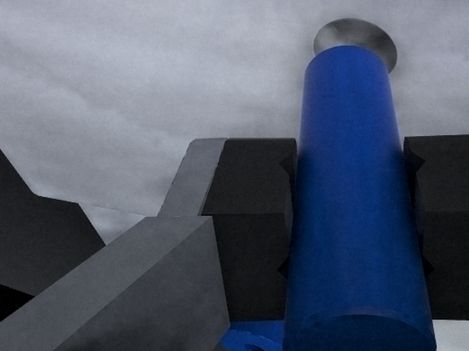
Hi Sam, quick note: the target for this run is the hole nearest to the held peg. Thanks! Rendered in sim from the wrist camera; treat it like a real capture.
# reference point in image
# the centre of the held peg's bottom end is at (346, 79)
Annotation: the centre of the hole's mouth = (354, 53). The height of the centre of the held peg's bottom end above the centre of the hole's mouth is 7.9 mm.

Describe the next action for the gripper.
Tilt the held peg's back end 11° left and 11° away from the camera, pivoting on its leading end. Then slide it straight in.
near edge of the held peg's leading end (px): (354, 44)
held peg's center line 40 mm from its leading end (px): (355, 275)
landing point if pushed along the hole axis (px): (353, 53)
